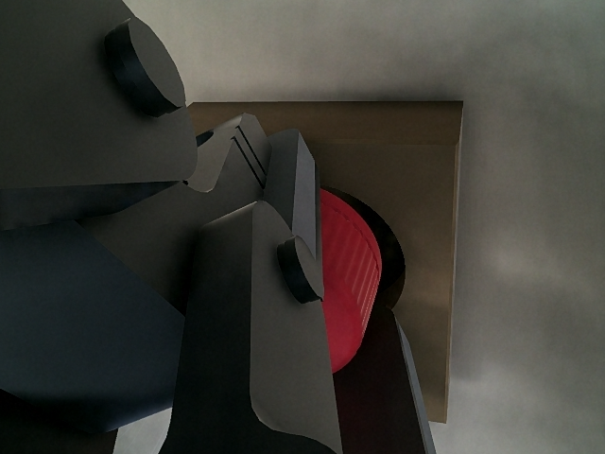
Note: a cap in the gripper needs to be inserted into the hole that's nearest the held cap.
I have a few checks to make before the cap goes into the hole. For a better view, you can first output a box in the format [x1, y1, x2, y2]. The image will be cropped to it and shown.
[140, 20, 490, 370]
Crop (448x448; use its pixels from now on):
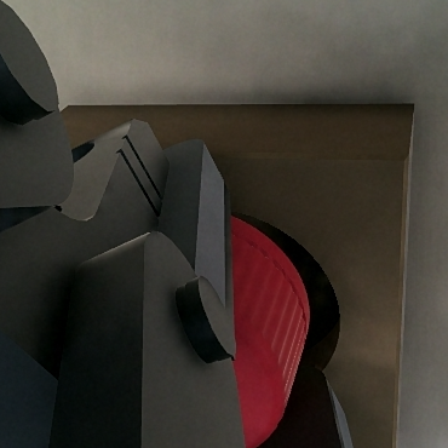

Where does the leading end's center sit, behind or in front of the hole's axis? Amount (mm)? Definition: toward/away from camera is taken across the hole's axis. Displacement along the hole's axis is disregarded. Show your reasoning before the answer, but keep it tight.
Leading end at (197, 300), hole at (222, 312)
Gap along the axis ≈ 4.5 mm
Pushed straight in, it lands at (207, 282)
Its miss has a component of 21.6 px toward the viewer
Scale that way ≈ 5.75 px/mm
Offset = 21.6 / 5.75 = 3.8 mm
So: 3.8 mm in front

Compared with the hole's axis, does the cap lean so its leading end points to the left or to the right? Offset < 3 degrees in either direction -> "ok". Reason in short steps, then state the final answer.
Leading end at (197, 300)
10 mm back along its center line: (174, 351)
If it were straight, that would be at (174, 348)
The difference has a component of 1.5 px to the right
At about 8.36 px/mm, that's 1.5 / 8.36 = 0.2 mm
Its tail end leans asin(0.2 / 10) = 1° that way, so its leading end points to the left
So: ok

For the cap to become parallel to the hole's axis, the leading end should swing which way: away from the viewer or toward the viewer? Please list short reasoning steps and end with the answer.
If it were straight, the cap would be seen about 39° from end-on
It's seen about 42° from end-on
Its tail end leans 42 - 39 = 3° away from the viewer, so its leading end points toward the viewer
So: Away

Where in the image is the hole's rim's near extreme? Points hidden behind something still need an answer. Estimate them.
(265, 222)

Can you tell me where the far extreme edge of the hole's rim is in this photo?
(186, 388)

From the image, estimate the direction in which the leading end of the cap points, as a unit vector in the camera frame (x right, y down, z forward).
[0.26, -0.57, 0.78]
